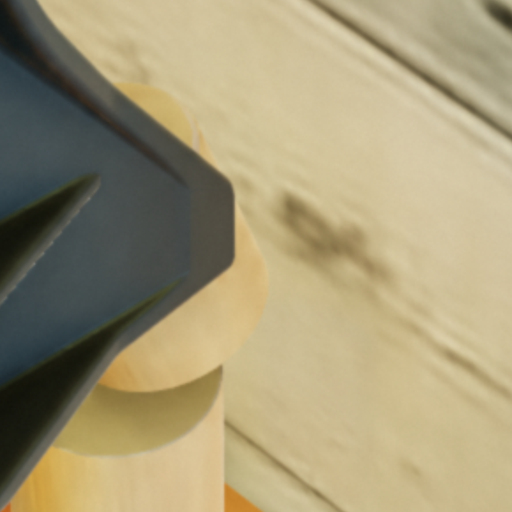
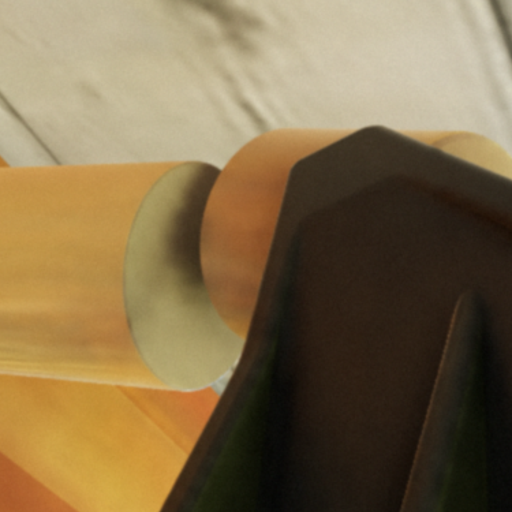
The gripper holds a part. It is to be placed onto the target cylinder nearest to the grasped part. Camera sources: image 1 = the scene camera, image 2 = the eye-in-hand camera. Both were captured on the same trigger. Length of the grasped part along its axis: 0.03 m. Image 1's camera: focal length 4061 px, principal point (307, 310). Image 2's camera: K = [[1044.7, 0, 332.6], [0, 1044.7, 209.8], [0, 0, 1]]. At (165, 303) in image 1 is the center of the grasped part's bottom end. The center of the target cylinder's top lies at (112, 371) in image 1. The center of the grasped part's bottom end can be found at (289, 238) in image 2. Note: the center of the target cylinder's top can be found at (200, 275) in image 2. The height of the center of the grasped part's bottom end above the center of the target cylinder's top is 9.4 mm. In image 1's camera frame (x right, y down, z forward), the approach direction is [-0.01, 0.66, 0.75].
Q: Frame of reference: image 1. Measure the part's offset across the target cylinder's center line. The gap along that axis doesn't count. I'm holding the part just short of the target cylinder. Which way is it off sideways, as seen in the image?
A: Right.
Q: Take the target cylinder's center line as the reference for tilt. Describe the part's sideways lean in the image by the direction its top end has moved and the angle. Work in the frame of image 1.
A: Left, 17°
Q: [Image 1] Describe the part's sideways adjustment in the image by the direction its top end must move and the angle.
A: Right, 17°
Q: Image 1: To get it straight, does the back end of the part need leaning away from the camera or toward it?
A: Away from the camera
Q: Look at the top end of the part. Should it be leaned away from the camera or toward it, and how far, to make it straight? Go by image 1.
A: Away from the camera, 2 degrees
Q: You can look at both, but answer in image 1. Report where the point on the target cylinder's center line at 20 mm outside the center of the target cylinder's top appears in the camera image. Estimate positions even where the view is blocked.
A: (107, 272)
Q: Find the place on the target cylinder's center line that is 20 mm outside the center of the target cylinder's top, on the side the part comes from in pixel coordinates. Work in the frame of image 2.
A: (336, 279)
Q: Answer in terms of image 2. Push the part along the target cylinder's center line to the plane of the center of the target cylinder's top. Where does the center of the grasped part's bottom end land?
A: (230, 238)
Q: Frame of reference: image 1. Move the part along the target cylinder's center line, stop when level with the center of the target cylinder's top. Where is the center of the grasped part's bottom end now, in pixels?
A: (166, 349)
